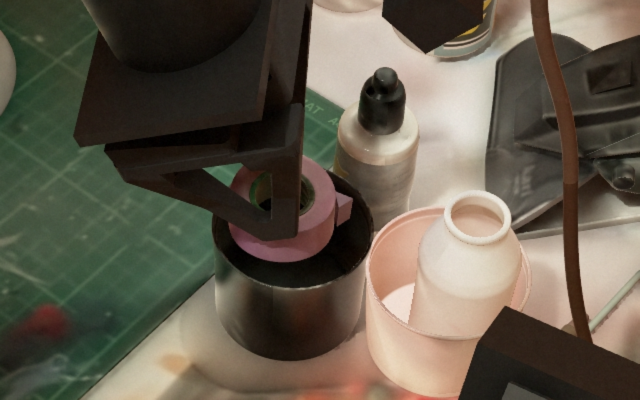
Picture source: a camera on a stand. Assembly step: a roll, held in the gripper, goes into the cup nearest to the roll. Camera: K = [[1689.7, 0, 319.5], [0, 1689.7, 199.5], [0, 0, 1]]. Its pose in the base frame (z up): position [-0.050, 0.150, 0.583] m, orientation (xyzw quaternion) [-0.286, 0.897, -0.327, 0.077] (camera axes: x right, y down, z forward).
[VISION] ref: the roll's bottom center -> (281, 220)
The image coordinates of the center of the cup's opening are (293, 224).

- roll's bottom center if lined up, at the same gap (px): (293, 217)

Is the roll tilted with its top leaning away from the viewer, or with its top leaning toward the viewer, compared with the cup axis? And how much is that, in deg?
toward, 1°

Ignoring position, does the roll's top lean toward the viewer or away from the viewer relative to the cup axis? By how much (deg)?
toward, 1°
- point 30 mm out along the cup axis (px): (295, 176)

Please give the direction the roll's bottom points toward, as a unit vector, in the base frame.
[0.03, -0.01, -1.00]
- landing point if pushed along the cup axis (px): (280, 227)
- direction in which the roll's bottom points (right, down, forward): [-0.07, 0.61, 0.79]

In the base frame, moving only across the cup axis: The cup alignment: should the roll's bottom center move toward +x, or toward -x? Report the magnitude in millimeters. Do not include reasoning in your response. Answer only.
-x, 3.1 mm

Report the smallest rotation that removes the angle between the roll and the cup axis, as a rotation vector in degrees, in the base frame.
[0, 2, 0]

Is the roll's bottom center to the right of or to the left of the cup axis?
left
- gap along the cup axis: 4.4 mm

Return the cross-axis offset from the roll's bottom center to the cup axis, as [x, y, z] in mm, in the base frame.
[-3.1, -4.2, 0.0]

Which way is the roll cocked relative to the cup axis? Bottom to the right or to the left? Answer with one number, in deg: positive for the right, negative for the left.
-1
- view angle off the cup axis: 38°

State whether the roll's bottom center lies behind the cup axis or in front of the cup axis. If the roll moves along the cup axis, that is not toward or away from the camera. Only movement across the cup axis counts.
in front
